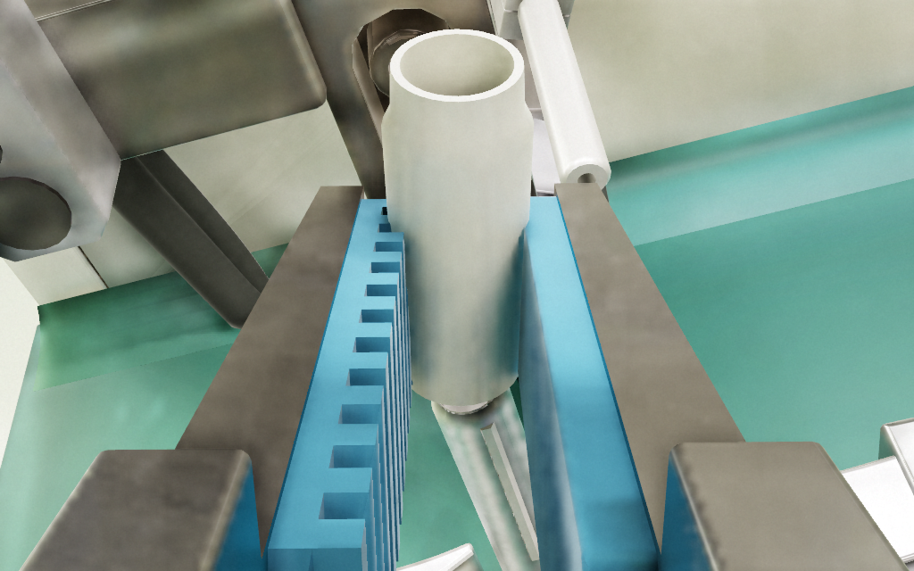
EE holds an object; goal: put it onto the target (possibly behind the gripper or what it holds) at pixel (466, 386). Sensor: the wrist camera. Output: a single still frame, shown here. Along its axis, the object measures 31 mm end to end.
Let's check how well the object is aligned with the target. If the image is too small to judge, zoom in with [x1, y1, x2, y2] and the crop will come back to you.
[120, 81, 610, 571]
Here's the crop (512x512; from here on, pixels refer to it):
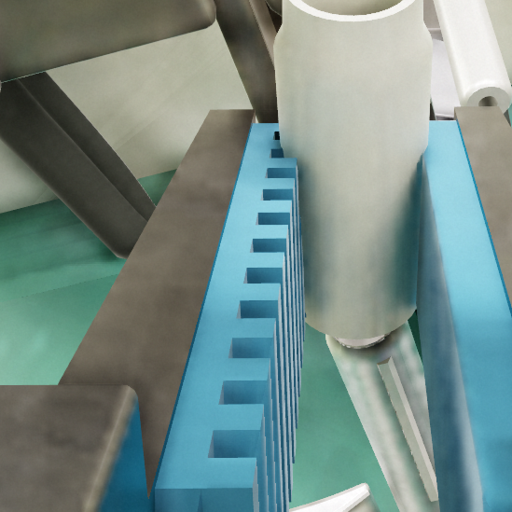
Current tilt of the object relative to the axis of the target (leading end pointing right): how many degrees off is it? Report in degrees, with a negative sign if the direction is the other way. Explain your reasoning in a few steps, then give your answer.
Leading end at [355, 293]
20 mm back along its center line: [353, 107]
If it were straight, that would be at [289, 120]
The difference has a component of 64.2 px right
At about 13.83 px/mm, that's 64.2 / 13.83 = 4.6 mm
Its top leans asin(4.6 / 20) = 13° that way, so its leading end points left
Answer: -13
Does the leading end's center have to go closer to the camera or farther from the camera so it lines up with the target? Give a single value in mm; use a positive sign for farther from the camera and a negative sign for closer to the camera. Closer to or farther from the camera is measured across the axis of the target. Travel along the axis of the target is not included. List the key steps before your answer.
Leading end at [355, 293], target at [362, 319]
Gap along the axis ≈ 3.9 mm
Pushed straight on, it lands at [366, 320]
Its miss has a component of 2.7 px closer to the camera
Scale that way ≈ 8.77 px/mm
Offset = 2.7 / 8.77 = 0.3 mm
Answer: 0.3
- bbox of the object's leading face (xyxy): [291, 247, 420, 343]
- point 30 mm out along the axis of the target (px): [260, 53]
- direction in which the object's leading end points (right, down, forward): [0.01, 0.72, 0.69]
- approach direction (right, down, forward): [0.24, 0.67, 0.70]
